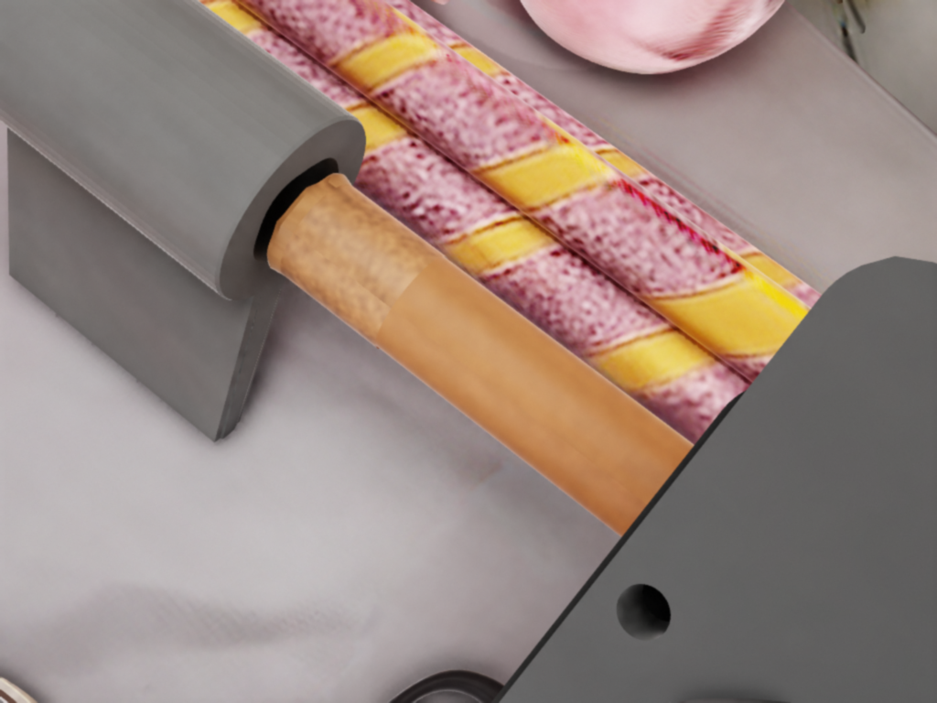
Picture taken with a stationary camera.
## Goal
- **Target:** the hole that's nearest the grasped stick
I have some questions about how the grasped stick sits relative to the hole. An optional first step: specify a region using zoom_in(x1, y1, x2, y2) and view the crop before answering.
zoom_in(180, 110, 650, 580)
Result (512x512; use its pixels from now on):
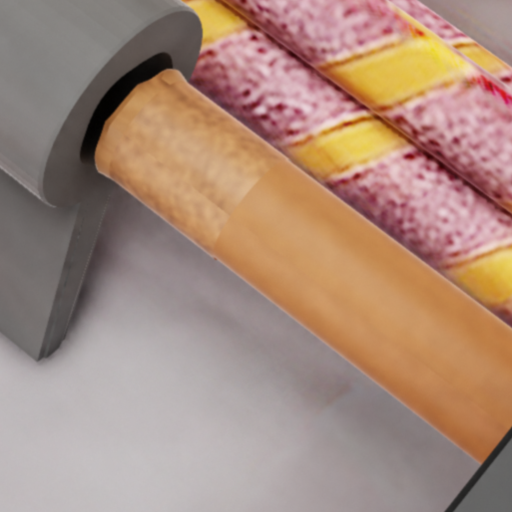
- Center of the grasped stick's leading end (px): x=132, y=118
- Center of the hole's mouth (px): x=125, y=111
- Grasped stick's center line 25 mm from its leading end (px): x=264, y=218
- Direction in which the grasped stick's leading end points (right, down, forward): [-0.78, -0.60, 0.17]

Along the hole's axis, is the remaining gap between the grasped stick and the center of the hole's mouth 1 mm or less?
Yes
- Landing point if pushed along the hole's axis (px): x=129, y=115
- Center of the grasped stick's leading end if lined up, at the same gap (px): x=129, y=114
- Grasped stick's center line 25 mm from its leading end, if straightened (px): x=265, y=219

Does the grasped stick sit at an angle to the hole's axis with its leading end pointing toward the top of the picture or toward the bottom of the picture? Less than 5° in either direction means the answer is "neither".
neither

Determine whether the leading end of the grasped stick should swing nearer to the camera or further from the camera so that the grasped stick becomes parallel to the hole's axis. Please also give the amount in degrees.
1° nearer

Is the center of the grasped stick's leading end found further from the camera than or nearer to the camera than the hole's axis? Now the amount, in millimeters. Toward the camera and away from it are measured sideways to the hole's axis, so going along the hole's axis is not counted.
2.3 mm further

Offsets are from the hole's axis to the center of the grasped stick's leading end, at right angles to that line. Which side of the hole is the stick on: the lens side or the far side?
the far side
